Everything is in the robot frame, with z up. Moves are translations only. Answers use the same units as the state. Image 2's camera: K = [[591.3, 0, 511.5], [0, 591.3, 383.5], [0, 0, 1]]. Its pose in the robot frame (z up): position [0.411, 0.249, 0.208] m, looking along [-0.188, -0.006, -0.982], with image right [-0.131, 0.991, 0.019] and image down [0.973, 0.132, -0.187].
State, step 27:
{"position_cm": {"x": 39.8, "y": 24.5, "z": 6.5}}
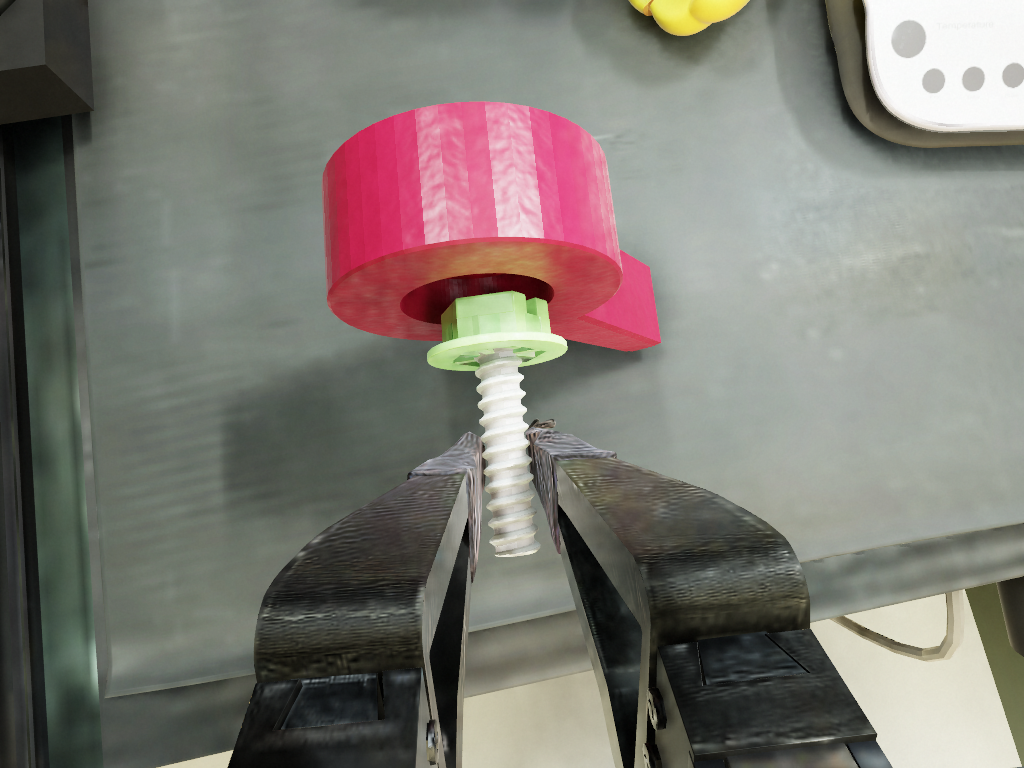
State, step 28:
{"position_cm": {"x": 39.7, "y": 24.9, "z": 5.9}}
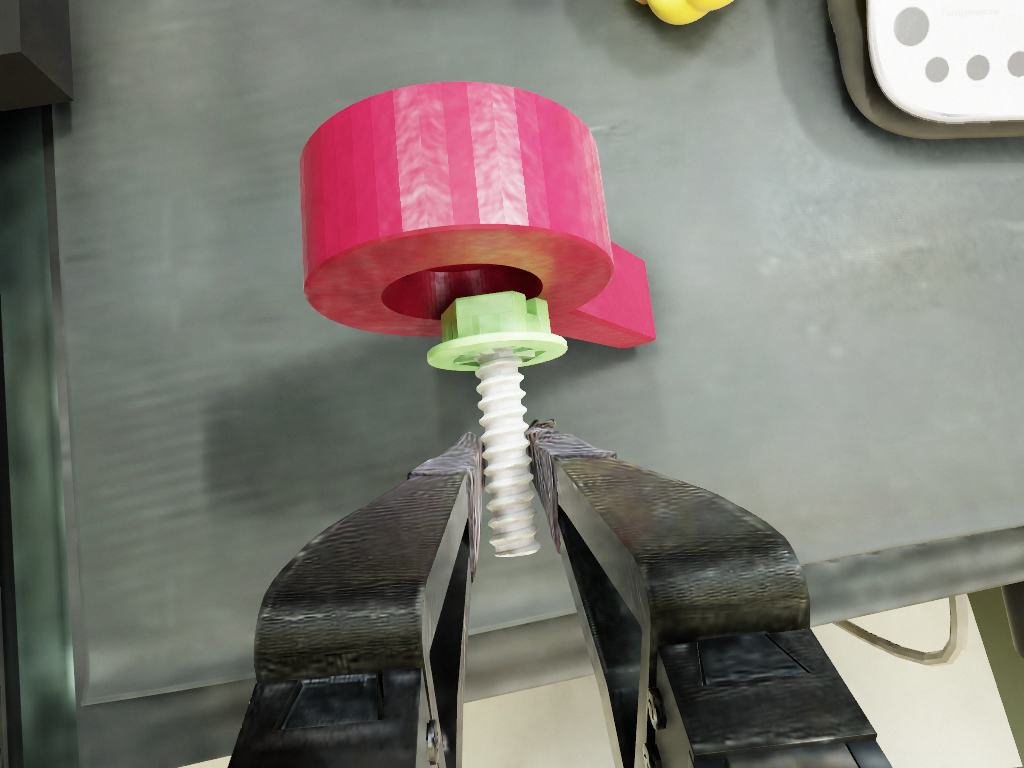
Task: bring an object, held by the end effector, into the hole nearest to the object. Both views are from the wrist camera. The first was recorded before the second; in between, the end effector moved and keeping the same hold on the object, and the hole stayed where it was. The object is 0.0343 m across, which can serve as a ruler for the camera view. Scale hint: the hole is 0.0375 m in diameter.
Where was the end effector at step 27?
{"x": 39.8, "y": 24.5, "z": 6.5}
